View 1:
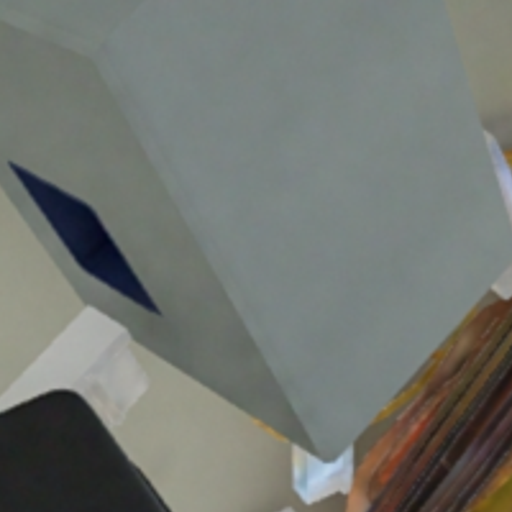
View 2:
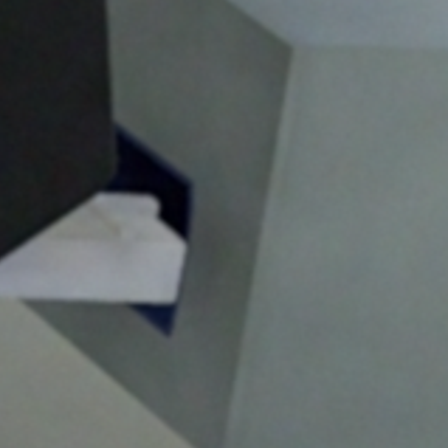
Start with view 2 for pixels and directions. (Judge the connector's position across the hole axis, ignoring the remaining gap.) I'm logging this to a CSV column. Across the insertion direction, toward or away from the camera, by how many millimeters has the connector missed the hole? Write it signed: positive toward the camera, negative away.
9.2

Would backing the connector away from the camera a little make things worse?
No

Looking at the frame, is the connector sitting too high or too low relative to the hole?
Too low

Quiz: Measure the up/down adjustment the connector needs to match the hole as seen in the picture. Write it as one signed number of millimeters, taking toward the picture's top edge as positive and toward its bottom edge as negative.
+1.4 mm

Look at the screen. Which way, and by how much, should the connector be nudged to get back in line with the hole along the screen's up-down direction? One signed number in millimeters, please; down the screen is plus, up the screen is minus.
-1.4 mm
